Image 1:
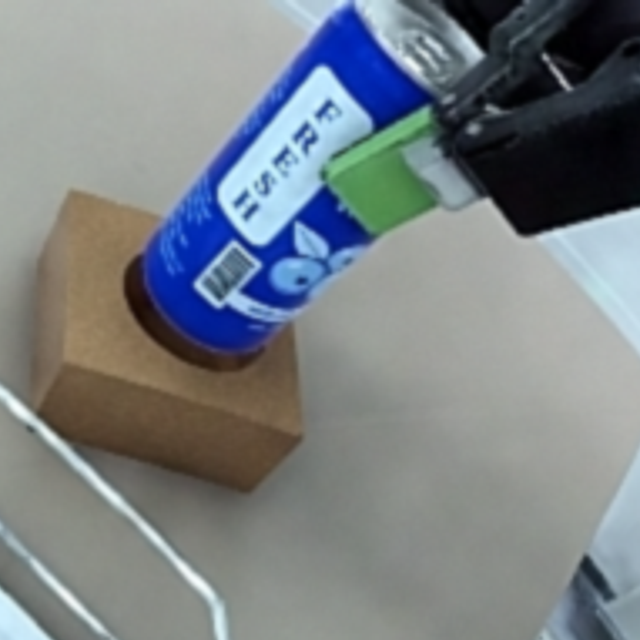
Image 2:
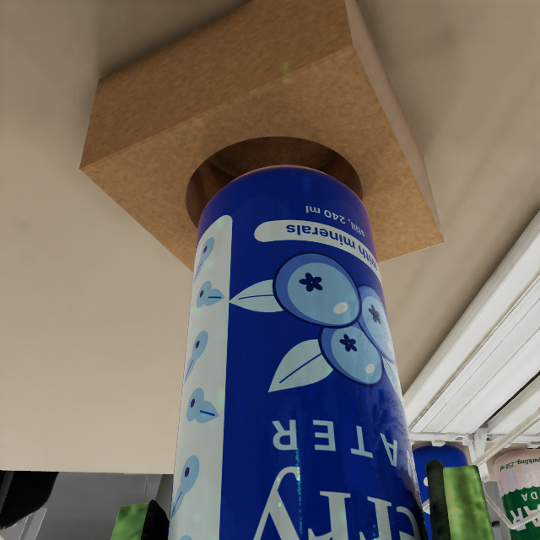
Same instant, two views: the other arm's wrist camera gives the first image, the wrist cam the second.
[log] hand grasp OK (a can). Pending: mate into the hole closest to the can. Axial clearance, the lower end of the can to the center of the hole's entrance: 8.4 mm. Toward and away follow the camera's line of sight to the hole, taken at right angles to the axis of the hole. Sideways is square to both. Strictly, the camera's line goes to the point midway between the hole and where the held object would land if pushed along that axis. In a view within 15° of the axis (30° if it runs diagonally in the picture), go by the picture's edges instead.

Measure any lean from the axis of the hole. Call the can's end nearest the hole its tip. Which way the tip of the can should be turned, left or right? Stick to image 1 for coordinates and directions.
It should be turned to the right.
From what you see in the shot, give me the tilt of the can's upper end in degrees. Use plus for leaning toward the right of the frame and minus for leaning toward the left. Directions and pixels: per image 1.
6°
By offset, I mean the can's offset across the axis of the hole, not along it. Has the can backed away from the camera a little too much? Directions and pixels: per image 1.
No
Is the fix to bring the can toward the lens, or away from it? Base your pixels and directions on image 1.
Away from the lens, 3 mm.
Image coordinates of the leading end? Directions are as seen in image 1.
(202, 296)
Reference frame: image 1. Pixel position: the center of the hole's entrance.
(196, 307)
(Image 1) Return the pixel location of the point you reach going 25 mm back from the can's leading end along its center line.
(240, 256)
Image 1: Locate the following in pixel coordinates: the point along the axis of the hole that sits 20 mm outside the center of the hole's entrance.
(219, 272)
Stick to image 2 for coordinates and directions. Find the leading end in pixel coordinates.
(283, 224)
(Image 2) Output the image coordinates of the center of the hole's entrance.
(274, 203)
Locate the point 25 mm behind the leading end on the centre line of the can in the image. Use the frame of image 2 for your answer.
(286, 285)
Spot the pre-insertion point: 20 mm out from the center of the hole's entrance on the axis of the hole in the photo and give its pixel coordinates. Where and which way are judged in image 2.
(276, 254)
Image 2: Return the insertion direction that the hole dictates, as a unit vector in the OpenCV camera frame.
[-0.03, -0.81, 0.59]
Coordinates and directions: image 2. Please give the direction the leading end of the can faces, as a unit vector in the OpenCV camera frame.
[-0.01, -0.74, 0.67]
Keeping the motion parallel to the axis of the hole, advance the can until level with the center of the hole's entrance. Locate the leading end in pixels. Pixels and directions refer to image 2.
(282, 203)
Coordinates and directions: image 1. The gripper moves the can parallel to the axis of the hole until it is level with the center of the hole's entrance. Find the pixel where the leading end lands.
(192, 310)
